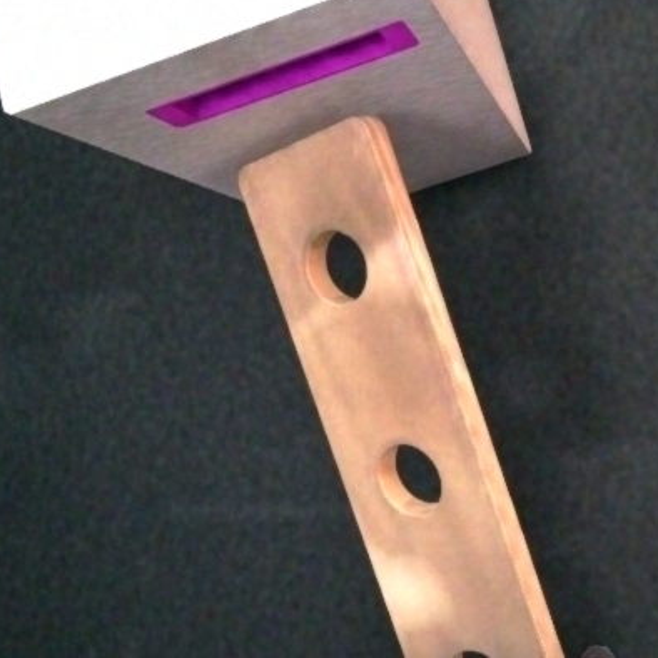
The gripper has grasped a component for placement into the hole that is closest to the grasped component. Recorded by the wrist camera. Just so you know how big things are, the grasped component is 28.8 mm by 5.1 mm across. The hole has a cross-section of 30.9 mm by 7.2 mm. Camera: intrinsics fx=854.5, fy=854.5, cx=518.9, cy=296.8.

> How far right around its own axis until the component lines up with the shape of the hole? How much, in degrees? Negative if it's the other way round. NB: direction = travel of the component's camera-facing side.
21

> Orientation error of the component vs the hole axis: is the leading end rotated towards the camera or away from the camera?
Towards

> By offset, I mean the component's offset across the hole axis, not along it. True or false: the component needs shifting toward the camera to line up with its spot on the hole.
True

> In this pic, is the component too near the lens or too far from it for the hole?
Too far

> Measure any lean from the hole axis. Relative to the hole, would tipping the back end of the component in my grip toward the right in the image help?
No

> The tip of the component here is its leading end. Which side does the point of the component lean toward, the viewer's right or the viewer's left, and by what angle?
The viewer's left, 4°

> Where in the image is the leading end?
(303, 141)

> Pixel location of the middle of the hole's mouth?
(284, 77)

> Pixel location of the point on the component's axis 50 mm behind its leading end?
(404, 432)

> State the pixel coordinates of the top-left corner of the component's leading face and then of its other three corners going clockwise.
(234, 170), (358, 110), (378, 110), (256, 168)

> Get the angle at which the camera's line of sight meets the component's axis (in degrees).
79 deg

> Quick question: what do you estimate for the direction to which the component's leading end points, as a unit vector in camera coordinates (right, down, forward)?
[-0.32, -0.95, -0.06]

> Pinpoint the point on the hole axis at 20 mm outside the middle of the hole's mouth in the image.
(319, 214)

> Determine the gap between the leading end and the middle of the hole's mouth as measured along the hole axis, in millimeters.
2.3 mm

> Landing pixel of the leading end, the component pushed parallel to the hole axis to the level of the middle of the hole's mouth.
(300, 128)

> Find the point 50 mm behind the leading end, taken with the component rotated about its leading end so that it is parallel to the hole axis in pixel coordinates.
(382, 443)

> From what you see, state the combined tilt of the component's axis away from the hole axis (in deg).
10 deg
